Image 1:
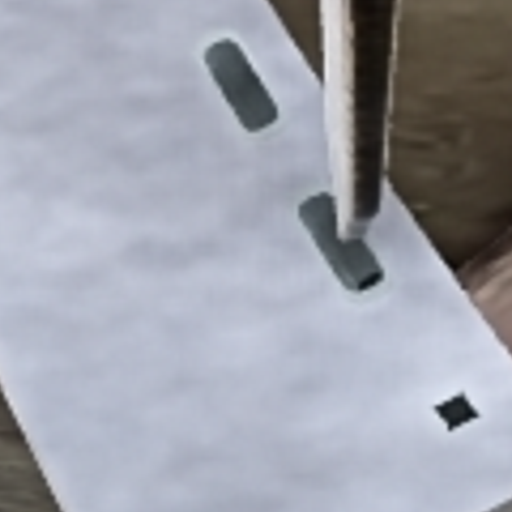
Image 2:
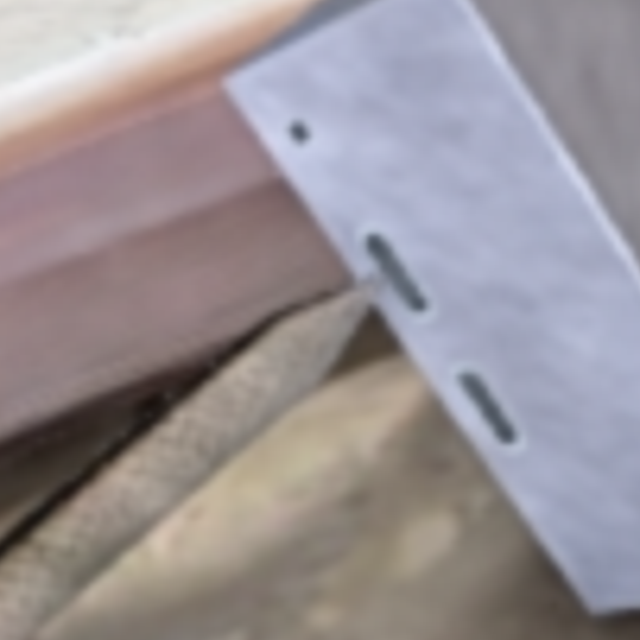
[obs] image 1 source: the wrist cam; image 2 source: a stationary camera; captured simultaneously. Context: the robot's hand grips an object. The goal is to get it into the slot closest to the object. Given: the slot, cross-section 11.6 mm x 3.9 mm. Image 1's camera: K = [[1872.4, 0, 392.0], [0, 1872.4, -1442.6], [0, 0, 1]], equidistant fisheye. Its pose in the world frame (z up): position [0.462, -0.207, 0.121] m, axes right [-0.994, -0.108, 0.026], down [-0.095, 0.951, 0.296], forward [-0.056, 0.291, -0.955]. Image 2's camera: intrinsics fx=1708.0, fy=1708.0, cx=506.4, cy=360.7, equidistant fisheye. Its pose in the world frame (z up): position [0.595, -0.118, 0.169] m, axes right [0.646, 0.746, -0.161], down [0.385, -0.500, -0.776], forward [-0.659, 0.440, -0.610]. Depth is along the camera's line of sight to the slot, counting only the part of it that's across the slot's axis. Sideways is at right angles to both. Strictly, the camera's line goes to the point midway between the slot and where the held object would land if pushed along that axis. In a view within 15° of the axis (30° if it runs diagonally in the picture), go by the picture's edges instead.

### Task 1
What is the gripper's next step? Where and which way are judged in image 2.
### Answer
Tilt the object's rear end 6° right and 14° to the near side, pivoting on its leading end. Turn it 15° counterclockwise, as seen from its rear end. Shift the object 1.1 mm right and 1.1 mm to the near side. Then slide it straight in.
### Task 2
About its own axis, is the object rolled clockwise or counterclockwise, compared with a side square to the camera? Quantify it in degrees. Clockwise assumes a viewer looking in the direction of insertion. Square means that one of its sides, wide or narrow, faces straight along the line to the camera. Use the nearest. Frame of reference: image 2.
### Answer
clockwise, 30°
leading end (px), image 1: (352, 234)
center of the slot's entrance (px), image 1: (340, 242)
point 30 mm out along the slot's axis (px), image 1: (249, 119)
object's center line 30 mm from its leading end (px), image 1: (359, 73)
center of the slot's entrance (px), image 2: (396, 274)
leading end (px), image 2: (378, 279)
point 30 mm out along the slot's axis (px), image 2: (250, 426)
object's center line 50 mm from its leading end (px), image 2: (65, 544)
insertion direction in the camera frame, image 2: [0.50, -0.60, 0.63]
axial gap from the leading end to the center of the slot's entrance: 1.7 mm
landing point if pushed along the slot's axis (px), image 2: (385, 271)
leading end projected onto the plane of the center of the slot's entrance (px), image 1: (357, 240)
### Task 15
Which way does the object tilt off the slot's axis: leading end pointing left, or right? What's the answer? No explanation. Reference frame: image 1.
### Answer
left
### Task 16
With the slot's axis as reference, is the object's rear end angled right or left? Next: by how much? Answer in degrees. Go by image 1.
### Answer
right, 15°
